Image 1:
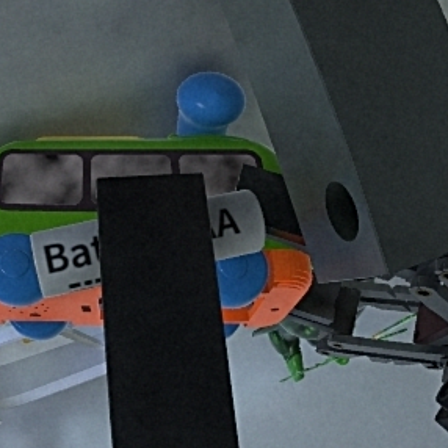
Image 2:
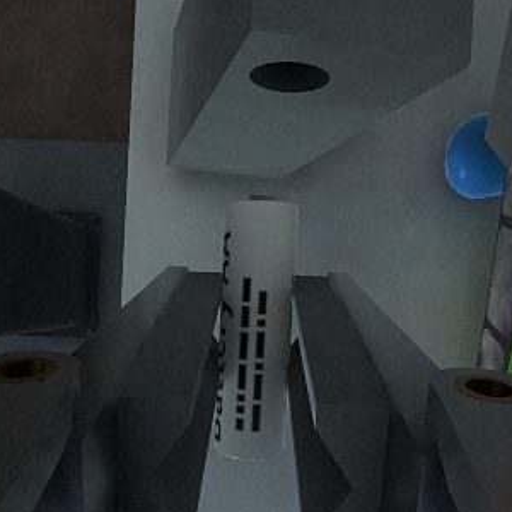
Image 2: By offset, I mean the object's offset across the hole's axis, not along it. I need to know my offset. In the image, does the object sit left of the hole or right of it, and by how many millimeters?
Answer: Left of it, 3.8 mm
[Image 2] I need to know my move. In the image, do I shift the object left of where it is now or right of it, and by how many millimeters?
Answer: Right of it, 3.8 mm
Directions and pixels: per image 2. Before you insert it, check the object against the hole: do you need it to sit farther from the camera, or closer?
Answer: Closer
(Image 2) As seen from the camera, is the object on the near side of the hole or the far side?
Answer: far
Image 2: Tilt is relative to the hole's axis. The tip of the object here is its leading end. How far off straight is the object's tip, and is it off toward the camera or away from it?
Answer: 6°, toward the camera
